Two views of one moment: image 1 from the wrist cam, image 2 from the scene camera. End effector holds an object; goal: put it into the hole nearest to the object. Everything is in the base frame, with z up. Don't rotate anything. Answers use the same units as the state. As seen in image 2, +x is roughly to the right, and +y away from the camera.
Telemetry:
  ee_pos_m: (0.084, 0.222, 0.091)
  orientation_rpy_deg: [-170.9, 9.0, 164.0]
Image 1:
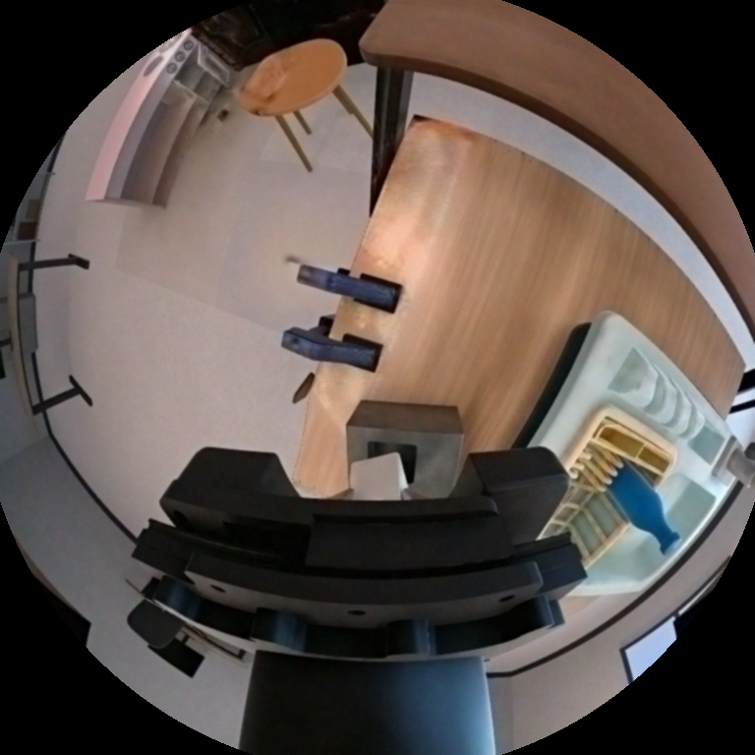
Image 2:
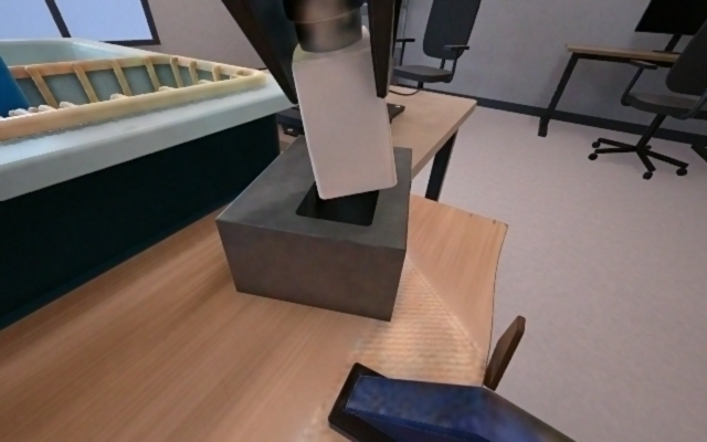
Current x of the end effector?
0.084
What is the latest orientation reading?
[-170.9, 9.0, 164.0]
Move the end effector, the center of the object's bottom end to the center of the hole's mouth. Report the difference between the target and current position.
(-0.006, -0.001, -0.016)
